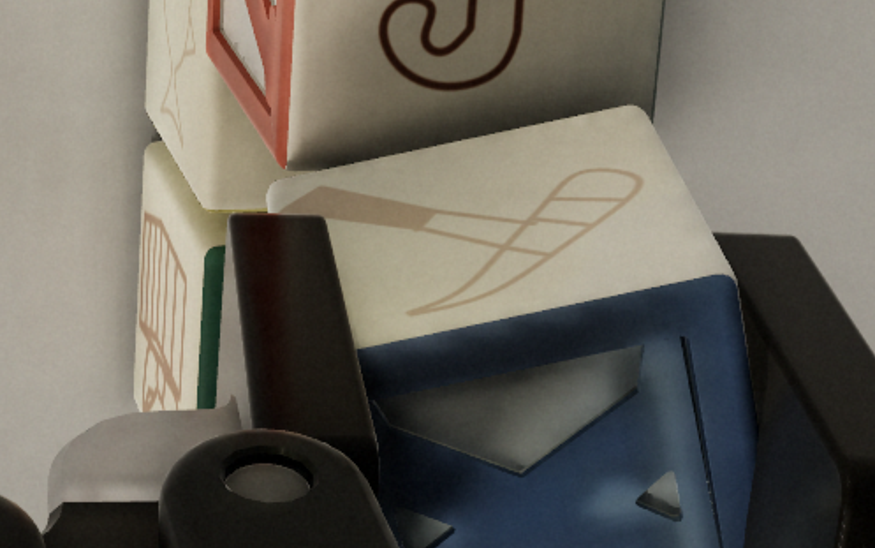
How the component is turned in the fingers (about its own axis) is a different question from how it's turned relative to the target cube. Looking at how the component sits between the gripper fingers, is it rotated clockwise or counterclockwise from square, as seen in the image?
Counterclockwise

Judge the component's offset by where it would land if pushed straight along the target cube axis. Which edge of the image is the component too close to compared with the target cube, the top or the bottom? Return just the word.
bottom

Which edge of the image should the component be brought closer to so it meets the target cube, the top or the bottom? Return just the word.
top

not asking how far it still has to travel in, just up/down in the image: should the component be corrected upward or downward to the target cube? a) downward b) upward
b

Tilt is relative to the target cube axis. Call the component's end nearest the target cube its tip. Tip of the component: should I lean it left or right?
Left.

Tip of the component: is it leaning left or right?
Right.

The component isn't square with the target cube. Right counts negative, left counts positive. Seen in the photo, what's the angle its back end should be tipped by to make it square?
-10°

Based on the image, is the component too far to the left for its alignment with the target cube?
No

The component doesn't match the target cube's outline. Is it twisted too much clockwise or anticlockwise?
anticlockwise

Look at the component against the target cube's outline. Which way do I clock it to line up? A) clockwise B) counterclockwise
A

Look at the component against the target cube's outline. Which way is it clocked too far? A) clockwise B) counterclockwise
B

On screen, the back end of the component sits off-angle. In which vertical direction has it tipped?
Down
